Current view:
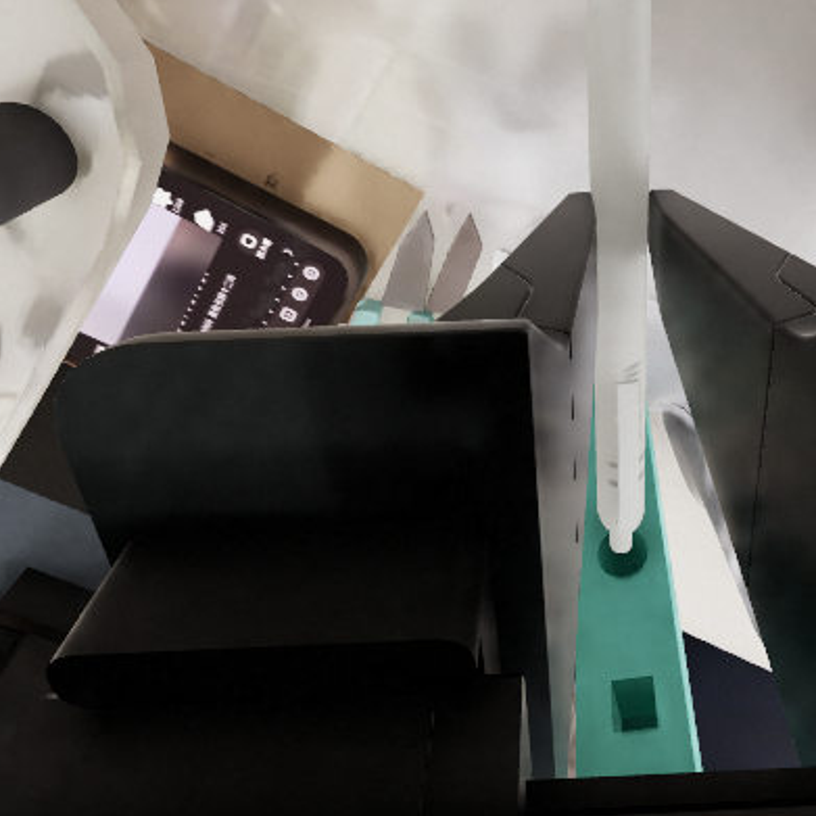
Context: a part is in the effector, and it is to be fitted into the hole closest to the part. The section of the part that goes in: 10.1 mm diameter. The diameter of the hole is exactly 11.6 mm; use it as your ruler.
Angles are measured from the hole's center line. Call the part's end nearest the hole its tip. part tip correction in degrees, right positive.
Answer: 9.5
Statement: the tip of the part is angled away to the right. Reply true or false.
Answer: false
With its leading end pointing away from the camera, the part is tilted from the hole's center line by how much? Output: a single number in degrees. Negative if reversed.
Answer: 2.7
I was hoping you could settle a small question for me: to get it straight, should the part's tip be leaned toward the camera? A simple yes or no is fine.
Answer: Yes
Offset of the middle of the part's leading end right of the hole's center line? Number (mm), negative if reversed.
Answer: 0
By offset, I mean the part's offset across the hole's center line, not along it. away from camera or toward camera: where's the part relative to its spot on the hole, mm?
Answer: toward camera, 2 mm
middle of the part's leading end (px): (620, 544)
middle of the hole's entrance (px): (622, 552)
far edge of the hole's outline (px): (616, 529)
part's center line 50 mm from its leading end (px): (619, 361)
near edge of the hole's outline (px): (628, 576)
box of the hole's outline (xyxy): [597, 528, 647, 577]
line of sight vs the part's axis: 37.1°
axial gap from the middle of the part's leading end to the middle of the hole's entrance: 5 mm
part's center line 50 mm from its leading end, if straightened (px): (576, 362)
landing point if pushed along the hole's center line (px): (624, 559)
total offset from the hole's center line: 2 mm
